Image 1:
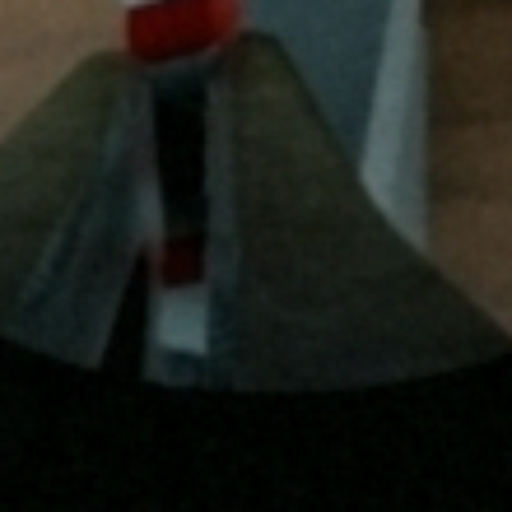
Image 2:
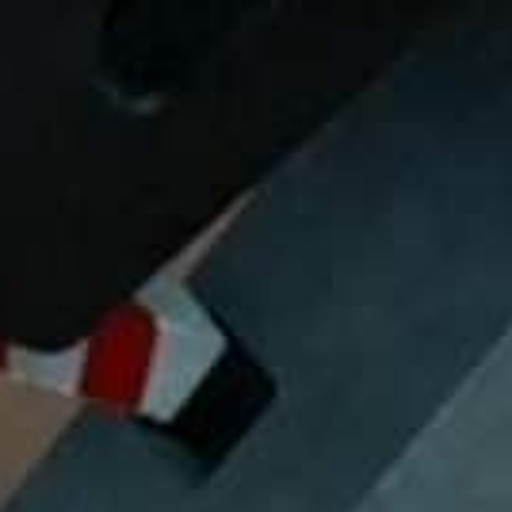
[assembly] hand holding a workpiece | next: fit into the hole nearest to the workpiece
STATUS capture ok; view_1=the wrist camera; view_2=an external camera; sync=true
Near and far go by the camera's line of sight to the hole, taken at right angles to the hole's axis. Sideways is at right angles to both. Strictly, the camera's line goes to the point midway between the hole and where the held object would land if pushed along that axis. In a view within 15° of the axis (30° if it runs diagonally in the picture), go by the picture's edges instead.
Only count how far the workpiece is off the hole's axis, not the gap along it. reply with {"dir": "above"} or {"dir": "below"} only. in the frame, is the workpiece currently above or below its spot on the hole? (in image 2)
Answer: {"dir": "above"}
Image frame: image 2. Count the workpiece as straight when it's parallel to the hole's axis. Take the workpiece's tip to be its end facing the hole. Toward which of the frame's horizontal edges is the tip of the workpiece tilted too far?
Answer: Toward the top edge
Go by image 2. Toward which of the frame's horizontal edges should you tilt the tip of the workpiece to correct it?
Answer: Toward the bottom edge
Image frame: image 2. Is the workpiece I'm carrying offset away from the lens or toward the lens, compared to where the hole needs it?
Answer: It's offset toward the lens.
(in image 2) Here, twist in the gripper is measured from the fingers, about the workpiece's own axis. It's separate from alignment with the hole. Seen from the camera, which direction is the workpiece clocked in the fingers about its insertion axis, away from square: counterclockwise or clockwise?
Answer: clockwise
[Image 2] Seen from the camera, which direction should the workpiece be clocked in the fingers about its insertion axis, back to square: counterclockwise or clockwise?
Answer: counterclockwise
